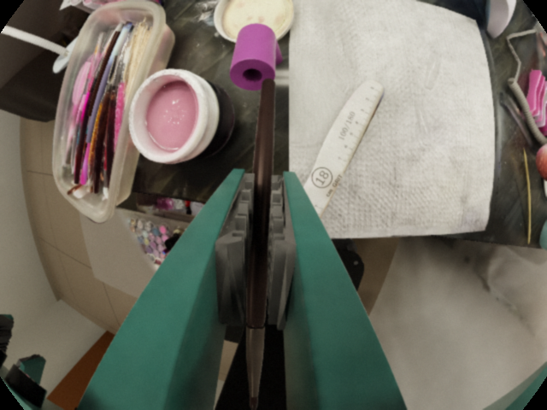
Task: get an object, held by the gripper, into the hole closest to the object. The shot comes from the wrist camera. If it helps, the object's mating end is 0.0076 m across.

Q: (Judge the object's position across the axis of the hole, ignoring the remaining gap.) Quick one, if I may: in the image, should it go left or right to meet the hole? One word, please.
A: left
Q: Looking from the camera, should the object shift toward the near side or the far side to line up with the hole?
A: Far side
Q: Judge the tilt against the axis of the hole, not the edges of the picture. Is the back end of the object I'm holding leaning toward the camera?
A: No.
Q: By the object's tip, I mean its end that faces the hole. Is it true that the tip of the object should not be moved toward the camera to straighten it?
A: Yes
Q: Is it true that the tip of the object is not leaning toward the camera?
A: No
